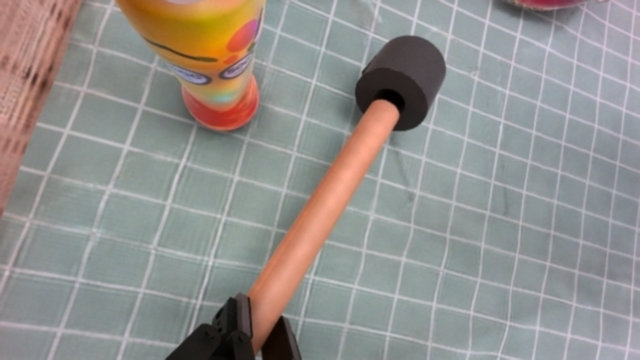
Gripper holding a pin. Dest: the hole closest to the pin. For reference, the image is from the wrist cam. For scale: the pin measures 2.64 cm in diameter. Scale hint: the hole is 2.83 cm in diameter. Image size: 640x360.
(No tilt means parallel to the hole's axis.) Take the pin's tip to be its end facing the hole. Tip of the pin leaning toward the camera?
Yes
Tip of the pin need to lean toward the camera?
No
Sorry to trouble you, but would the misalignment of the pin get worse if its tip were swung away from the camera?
No
